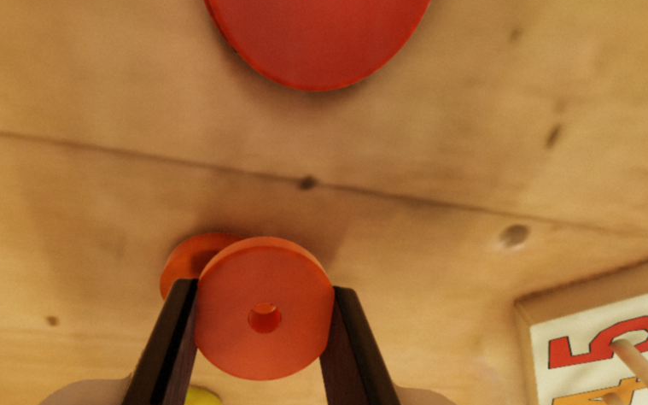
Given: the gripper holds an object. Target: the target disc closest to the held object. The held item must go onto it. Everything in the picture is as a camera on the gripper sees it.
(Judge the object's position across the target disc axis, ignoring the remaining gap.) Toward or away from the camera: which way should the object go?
Away from the camera

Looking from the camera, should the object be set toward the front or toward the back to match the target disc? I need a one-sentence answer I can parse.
It should be set toward the back.

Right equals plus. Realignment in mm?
-13.2 mm

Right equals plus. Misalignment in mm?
13.2 mm

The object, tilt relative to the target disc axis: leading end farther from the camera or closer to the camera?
Farther
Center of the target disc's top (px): (219, 295)
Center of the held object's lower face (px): (264, 300)
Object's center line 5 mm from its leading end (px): (264, 309)
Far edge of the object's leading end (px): (255, 359)
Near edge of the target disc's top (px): (222, 251)
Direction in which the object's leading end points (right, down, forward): [-0.09, -0.23, 0.97]
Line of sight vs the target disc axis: 49 deg
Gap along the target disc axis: 12.6 mm
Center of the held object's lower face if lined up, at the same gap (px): (212, 329)
